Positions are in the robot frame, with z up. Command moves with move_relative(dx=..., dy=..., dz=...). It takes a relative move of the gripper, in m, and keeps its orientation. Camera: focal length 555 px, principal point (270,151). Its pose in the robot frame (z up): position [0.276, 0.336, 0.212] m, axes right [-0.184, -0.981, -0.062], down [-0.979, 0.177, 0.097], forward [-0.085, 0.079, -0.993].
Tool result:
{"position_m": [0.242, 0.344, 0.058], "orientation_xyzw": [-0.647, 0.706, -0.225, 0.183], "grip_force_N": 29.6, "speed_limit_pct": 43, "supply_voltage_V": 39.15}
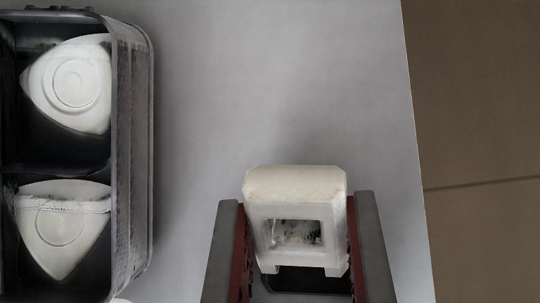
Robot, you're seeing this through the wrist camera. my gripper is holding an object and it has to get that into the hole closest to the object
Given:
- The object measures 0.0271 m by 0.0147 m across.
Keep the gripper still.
move_relative(dx=0.000, dy=0.000, dz=0.000)
